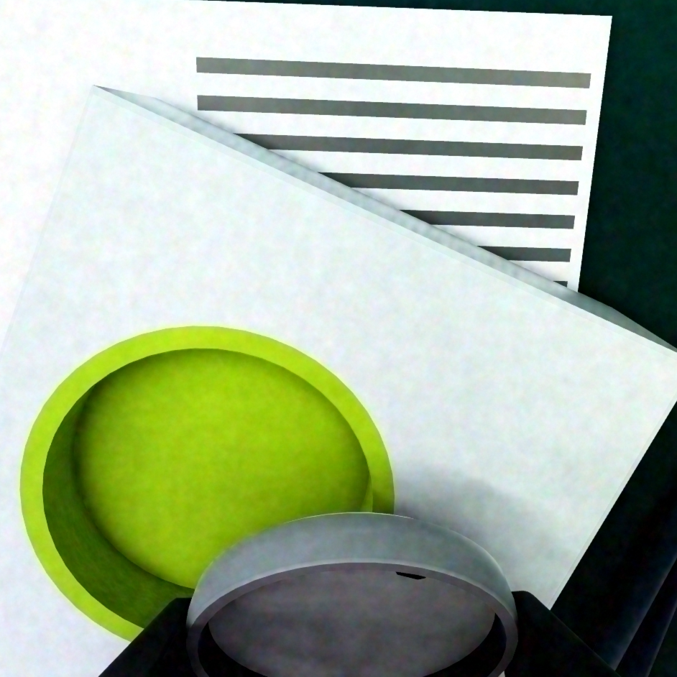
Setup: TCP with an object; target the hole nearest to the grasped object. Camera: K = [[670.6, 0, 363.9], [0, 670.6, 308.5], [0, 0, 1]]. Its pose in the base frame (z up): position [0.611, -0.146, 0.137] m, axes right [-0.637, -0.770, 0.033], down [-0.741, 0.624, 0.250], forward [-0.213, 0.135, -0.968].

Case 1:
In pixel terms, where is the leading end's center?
x=352, y=595
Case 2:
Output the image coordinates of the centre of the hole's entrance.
x=209, y=504
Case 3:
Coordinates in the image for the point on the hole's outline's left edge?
x=42, y=482
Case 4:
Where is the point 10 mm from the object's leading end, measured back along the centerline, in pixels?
x=353, y=661
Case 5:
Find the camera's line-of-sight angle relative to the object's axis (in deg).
61
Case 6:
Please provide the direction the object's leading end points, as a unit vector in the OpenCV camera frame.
[-0.03, -0.61, 0.79]
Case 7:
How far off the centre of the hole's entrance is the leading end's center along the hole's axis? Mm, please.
11 mm
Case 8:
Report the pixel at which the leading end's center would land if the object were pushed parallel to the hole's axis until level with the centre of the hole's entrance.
x=351, y=552
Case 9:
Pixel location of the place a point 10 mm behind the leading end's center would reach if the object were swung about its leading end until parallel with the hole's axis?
x=353, y=642
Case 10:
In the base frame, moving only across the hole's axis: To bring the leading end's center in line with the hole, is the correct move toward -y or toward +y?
+y
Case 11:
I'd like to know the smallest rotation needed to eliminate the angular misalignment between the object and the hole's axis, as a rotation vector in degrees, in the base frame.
[15, 18, 0]
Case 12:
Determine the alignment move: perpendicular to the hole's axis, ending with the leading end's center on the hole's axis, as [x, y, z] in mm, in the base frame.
[22.3, 11.8, 0.0]
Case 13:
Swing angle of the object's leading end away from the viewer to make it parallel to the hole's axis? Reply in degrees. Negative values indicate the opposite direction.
+23
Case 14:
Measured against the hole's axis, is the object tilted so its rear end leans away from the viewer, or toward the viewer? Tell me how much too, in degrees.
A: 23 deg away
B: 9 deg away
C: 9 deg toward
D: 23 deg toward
A
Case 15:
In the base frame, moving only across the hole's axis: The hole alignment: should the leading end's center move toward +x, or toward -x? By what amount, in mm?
22 mm +x
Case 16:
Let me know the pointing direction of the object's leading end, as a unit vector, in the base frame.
[0.30, -0.25, -0.92]
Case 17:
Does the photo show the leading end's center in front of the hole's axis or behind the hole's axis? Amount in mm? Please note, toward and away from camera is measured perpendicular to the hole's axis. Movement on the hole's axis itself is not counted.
6 mm behind
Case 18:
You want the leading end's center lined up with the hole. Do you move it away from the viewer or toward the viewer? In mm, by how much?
6 mm toward
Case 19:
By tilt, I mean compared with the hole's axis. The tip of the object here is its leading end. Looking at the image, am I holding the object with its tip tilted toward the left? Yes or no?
Yes
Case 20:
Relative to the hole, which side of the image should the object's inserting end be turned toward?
Right
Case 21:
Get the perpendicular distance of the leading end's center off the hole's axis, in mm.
25
